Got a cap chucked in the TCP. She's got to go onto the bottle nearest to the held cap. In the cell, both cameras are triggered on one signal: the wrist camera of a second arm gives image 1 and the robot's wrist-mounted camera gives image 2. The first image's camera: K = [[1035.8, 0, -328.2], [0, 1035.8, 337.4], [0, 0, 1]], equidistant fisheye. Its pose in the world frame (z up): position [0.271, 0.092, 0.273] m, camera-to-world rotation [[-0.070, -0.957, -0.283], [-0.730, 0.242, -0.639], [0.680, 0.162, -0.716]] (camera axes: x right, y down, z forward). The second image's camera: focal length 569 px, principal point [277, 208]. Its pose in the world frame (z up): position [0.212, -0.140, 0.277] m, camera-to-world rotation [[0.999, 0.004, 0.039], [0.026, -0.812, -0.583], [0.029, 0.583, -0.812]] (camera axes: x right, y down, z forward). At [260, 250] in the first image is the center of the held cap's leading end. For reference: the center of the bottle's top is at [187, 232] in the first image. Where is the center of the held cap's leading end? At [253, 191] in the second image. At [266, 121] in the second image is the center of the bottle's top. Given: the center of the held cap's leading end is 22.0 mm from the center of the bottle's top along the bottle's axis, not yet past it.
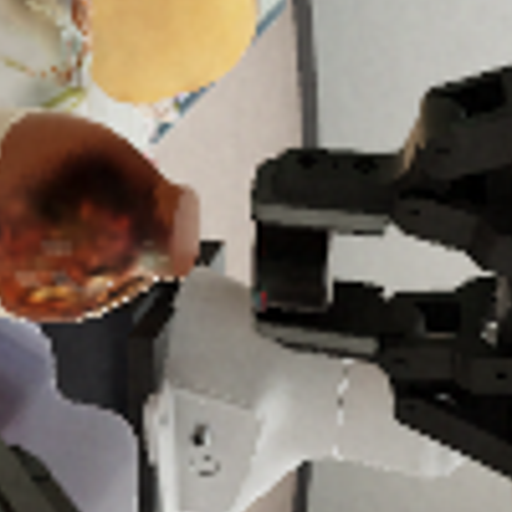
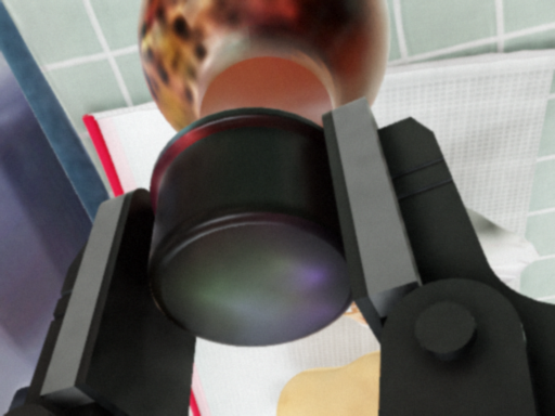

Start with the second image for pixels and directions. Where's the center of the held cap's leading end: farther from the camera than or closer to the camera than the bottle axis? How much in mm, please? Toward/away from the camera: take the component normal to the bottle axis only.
Farther, 2 mm
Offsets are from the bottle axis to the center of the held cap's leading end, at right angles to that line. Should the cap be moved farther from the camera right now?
No
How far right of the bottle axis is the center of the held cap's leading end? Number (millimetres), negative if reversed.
-3
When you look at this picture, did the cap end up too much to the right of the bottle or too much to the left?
left
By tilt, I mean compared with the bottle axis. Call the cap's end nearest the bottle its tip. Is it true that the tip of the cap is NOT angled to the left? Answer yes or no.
no
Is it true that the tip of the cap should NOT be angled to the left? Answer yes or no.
yes
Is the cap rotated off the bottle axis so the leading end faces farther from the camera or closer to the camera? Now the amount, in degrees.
Closer, 7 degrees
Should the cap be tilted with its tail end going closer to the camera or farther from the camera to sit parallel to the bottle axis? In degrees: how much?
Closer, 7 degrees
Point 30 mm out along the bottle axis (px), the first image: [286, 246]
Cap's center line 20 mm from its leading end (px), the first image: [329, 256]
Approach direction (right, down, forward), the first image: [-0.68, -0.16, 0.72]
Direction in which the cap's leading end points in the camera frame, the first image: [-0.76, -0.10, 0.64]
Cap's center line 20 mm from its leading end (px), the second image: [256, 285]
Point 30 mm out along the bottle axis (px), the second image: [269, 211]
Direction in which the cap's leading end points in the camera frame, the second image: [-0.05, -0.68, 0.73]
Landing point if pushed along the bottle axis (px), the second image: [254, 129]
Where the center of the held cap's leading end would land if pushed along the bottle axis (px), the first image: [188, 240]
